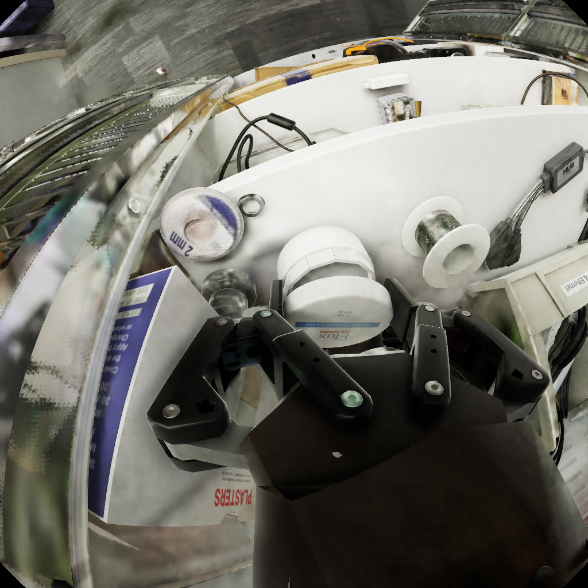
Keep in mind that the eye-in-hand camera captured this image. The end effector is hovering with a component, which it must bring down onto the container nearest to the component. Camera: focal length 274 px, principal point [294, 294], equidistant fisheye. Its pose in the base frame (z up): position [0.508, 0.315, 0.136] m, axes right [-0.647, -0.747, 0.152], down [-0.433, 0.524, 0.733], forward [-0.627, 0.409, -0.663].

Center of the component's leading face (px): [335, 307]
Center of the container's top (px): [332, 295]
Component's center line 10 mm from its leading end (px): [337, 322]
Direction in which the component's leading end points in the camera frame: [-0.04, -0.84, 0.55]
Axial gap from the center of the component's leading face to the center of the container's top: 10 mm
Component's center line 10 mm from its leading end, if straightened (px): [340, 321]
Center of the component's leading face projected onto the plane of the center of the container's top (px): [331, 295]
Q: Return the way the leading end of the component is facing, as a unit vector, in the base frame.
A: [0.04, -0.19, -0.98]
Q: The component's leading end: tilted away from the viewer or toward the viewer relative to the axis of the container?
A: Toward
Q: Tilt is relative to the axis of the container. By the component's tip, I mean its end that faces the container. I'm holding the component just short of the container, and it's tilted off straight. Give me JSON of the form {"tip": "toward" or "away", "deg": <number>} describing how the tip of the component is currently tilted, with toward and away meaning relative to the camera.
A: {"tip": "toward", "deg": 7}
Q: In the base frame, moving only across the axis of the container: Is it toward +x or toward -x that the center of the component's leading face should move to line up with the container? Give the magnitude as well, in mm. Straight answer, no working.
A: 0 mm
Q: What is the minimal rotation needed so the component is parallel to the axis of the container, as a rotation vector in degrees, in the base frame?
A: [11, 2, 0]
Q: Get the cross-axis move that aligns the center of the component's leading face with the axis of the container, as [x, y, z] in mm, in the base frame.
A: [-0.1, -0.2, 0.0]
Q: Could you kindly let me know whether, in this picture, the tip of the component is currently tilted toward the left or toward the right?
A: The tip is tilted toward the right.
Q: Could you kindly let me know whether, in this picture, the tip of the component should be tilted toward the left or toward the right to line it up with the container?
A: The tip should be tilted toward the left.
